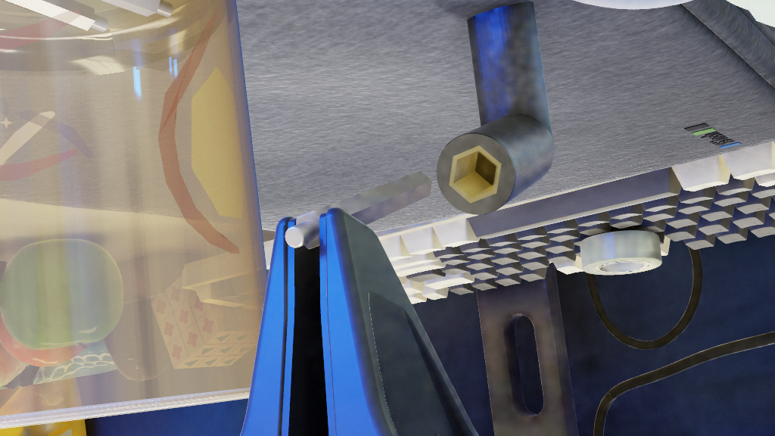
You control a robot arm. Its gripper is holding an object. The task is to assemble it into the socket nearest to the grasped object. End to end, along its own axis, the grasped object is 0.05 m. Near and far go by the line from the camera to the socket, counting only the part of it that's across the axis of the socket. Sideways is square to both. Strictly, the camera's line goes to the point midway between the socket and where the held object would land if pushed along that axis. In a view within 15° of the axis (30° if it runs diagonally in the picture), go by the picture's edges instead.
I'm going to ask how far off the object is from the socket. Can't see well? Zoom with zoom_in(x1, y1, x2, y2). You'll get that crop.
zoom_in(330, 10, 570, 250)
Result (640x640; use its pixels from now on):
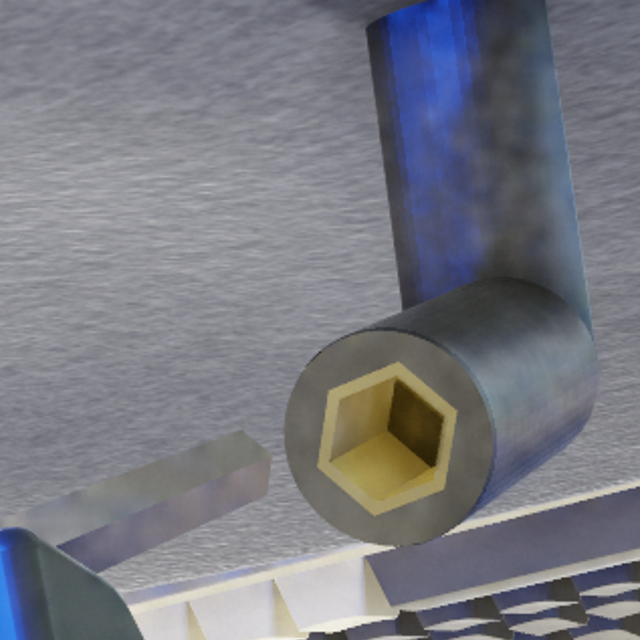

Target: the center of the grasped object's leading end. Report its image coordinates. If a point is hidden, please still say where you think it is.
(237, 468)

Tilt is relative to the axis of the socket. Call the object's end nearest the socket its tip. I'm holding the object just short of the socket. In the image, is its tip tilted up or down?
Down

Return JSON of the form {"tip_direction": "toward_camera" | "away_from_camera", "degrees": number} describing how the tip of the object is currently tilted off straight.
{"tip_direction": "away_from_camera", "degrees": 4}

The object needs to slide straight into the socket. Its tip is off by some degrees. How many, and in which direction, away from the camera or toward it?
4 degrees, away from the camera.

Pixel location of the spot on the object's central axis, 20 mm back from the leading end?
(127, 514)

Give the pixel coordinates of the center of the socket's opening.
(386, 439)

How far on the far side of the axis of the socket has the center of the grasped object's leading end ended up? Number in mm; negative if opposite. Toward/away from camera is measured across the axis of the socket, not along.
0.2

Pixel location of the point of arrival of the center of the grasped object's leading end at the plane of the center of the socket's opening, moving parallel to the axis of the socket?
(364, 404)

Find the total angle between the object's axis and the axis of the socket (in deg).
4
